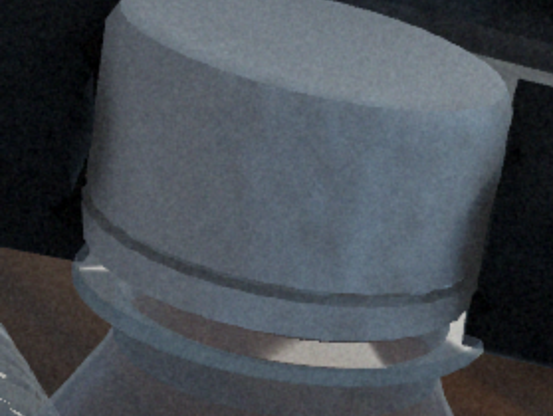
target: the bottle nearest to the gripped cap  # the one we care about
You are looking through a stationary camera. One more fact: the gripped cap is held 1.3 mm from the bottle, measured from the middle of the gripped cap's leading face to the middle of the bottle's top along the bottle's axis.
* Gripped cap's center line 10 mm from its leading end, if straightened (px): (304, 141)
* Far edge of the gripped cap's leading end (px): (297, 194)
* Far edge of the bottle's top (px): (303, 209)
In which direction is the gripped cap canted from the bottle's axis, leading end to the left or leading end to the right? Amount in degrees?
0°
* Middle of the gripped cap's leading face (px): (287, 257)
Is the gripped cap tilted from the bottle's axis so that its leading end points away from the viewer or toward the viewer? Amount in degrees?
Away, 1°
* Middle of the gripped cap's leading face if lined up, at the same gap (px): (296, 260)
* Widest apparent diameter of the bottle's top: 420 px
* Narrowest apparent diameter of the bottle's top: 148 px
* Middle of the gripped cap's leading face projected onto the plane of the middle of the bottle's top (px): (284, 271)
